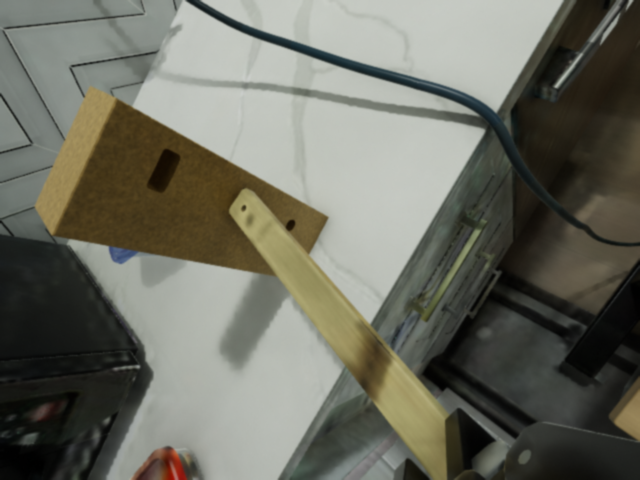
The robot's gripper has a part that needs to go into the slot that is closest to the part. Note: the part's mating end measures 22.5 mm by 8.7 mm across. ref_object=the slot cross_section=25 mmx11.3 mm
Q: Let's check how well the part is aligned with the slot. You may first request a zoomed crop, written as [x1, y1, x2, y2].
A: [180, 130, 340, 290]
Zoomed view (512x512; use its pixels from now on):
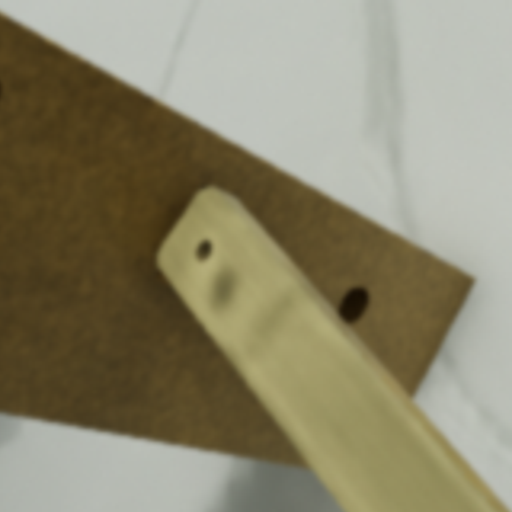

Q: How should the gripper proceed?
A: Tilt the part's back end 13° toward the top of the picture and 3° away from the viewer, pivoting on its leading end. Move the part 2 mm toward the bottom of the picture and 6 mm away from the viewer. Then push it straight in.

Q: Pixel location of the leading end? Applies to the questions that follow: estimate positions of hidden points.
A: [191, 224]

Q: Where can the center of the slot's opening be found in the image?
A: [196, 238]

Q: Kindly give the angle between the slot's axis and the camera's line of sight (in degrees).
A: 41°

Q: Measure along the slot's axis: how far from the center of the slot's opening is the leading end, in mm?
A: 3 mm

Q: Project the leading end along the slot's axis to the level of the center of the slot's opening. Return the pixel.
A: [184, 220]
